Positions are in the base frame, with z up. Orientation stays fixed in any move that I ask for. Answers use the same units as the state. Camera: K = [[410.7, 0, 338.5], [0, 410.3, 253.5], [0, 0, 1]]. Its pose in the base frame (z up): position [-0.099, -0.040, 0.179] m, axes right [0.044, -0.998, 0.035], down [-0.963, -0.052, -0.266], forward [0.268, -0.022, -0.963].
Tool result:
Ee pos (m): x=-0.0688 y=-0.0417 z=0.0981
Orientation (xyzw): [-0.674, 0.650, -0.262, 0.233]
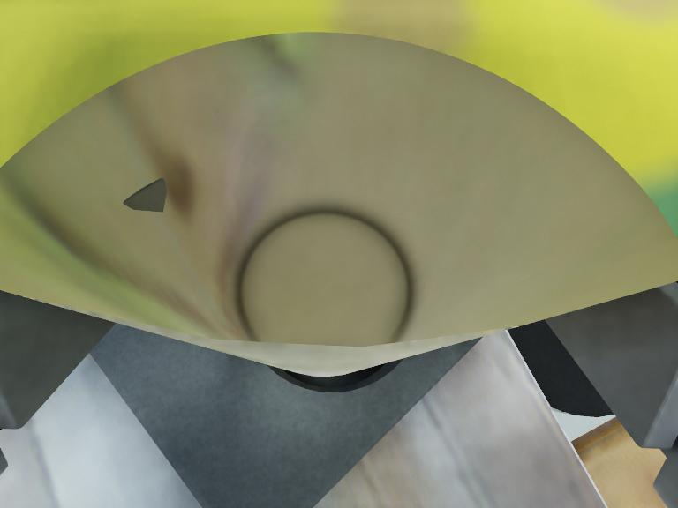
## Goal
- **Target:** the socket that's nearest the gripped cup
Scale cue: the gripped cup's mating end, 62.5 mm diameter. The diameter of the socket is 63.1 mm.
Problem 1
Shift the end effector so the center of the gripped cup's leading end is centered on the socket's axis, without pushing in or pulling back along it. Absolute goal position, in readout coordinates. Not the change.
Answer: x=-0.0690 y=-0.0445 z=0.0981
